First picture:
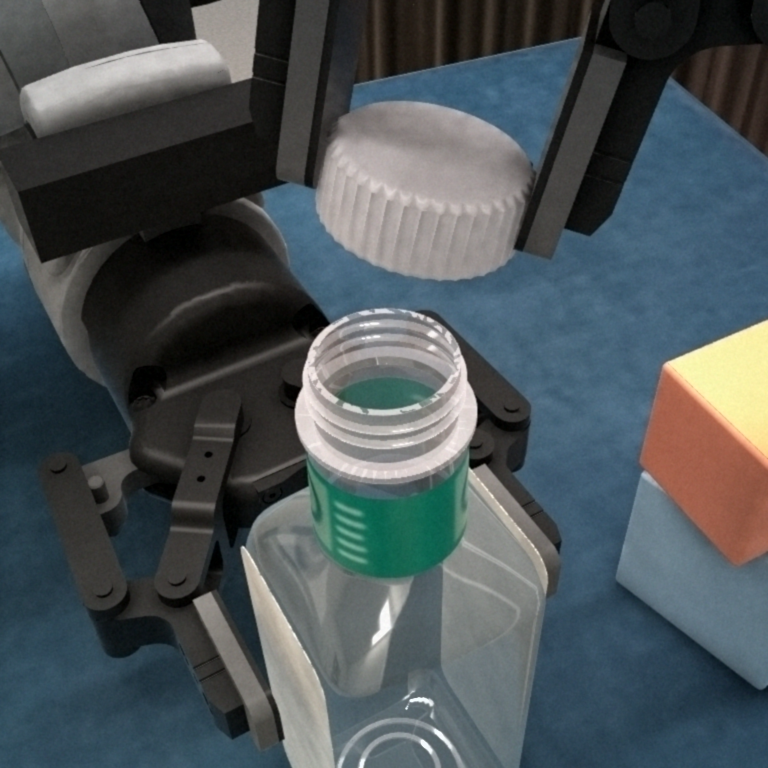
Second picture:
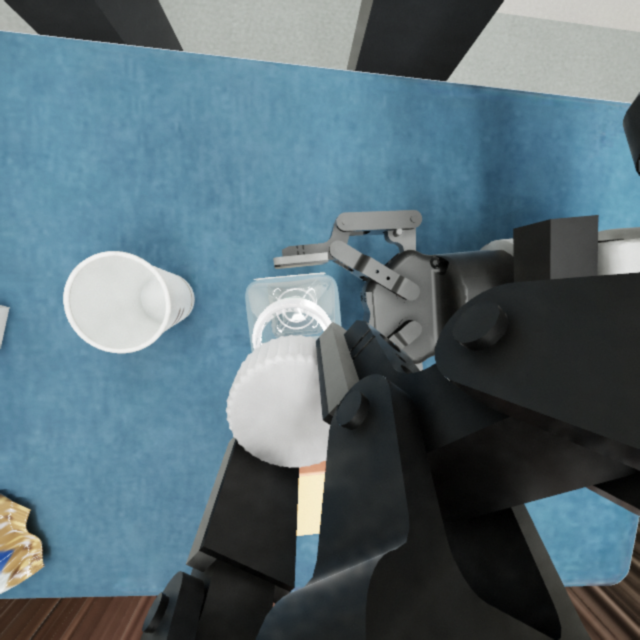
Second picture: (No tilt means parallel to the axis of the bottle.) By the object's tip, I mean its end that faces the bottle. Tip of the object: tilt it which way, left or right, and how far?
2° to the left
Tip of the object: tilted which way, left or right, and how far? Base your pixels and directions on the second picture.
2° to the right
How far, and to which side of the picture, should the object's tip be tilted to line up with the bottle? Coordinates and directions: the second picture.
2° to the left
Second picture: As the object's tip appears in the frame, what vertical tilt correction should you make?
Tip tilted down
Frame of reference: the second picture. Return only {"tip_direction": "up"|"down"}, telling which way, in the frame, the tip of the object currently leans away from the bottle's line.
{"tip_direction": "up"}
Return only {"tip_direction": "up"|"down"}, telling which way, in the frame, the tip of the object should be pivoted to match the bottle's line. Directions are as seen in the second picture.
{"tip_direction": "down"}
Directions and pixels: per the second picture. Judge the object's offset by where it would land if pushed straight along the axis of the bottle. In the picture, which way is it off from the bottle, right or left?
right
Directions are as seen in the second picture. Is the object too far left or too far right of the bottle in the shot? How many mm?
Right, 1 mm
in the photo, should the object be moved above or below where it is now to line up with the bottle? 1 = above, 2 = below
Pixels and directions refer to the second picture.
1
